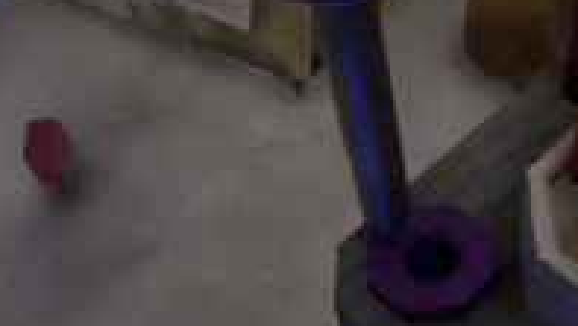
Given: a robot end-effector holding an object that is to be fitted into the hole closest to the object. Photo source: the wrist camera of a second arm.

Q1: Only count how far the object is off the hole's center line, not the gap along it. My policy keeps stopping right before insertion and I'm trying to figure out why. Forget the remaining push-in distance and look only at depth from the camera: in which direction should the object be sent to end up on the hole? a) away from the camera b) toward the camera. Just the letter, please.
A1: b
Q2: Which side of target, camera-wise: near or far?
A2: Far.
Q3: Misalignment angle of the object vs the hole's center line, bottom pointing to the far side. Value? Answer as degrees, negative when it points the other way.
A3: -1
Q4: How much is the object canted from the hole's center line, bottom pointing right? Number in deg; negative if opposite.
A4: 1
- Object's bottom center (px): x=389, y=226
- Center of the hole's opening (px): x=430, y=254
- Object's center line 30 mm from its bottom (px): x=355, y=57
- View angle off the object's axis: 38°
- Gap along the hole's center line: 1.2 mm
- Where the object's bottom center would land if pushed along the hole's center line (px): x=390, y=231
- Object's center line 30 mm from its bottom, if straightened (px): x=360, y=59
